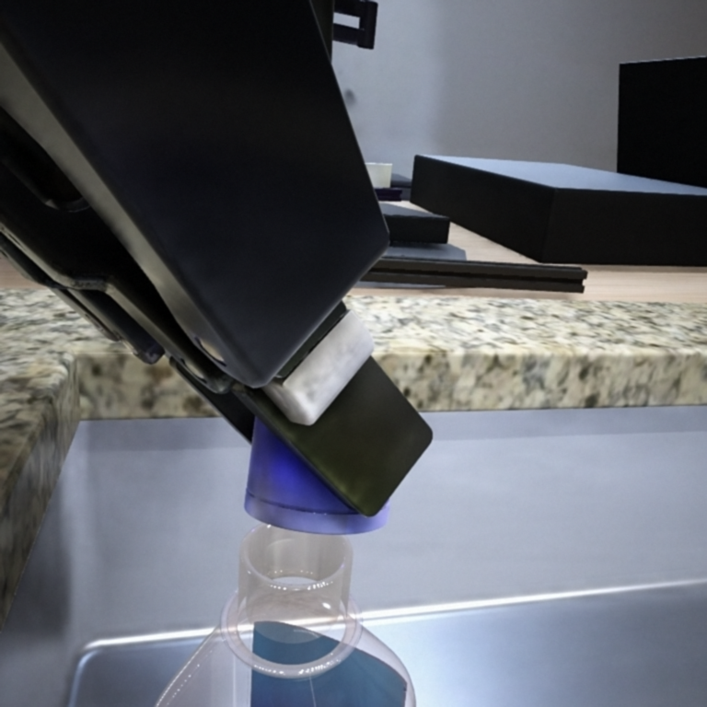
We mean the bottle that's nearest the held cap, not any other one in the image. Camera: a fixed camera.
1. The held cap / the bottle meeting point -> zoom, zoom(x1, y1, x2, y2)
zoom(210, 420, 480, 690)
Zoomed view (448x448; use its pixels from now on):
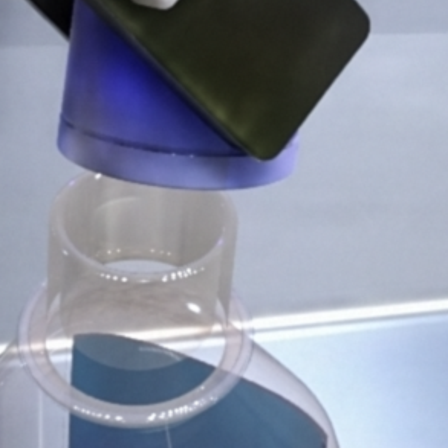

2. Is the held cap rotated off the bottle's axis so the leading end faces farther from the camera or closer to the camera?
Closer

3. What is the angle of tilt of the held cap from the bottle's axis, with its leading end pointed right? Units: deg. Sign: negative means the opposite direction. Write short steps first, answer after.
Leading end at [176, 153]
10 mm back along its center line: [185, 76]
If it were straight, that would be at [181, 87]
The difference has a component of 2.8 px right
At about 7.9 px/mm, that's 2.8 / 7.9 = 0.4 mm
Its rear end leans asin(0.4 / 10) = 2° that way, so its leading end points left
So: -2

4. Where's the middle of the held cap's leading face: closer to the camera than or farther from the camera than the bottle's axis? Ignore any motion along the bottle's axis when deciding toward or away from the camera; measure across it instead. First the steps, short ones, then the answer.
Leading end at [176, 153], bottle at [144, 215]
Gap along the axis ≈ 11.5 mm
Pushed straight on, it lands at [171, 226]
Its miss has a component of 9.7 px closer to the camera
Scale that way ≈ 4.94 px/mm
Offset = 9.7 / 4.94 = 2.0 mm
So: Closer

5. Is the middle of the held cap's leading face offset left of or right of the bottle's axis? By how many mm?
Right, 3.7 mm

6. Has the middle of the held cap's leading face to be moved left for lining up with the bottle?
Yes
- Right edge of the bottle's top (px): [238, 220]
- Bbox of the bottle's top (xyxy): [49, 159, 237, 282]
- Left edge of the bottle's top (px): [48, 210]
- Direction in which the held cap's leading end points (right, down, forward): [-0.11, 0.99, 0.01]
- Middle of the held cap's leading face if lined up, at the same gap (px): [148, 143]
